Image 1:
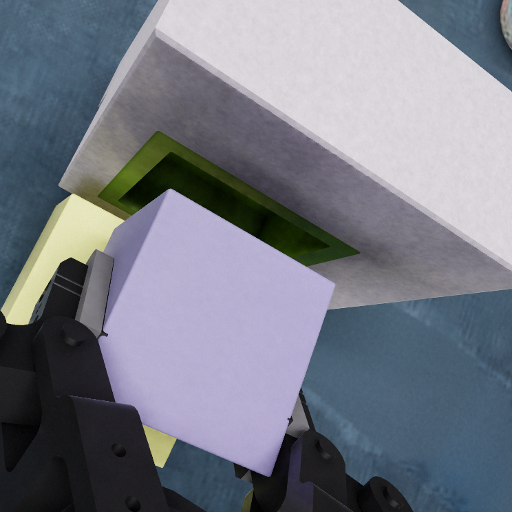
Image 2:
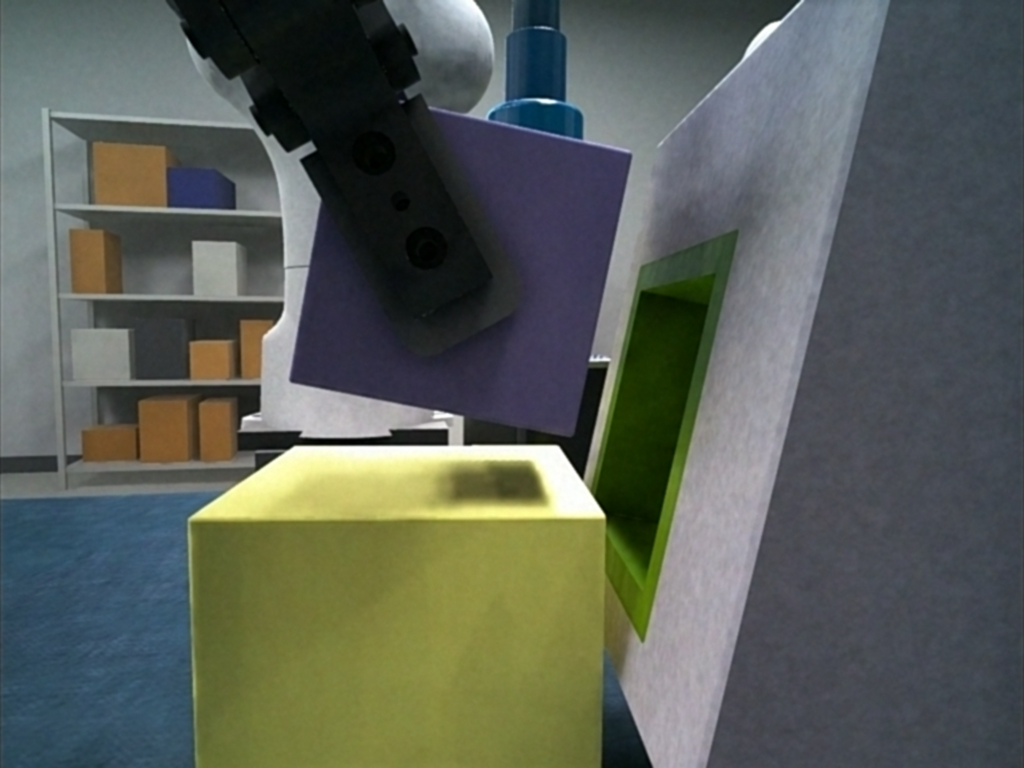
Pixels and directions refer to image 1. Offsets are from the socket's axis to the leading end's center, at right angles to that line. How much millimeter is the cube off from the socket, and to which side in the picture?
4 mm to the right

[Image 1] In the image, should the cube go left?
Yes

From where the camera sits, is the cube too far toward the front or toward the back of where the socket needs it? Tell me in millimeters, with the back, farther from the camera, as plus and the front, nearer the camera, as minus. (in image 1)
-20 mm

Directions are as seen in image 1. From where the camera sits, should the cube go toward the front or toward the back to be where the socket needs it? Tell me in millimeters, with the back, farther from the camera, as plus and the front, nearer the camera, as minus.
+20 mm

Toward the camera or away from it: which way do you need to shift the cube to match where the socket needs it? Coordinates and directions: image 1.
Away
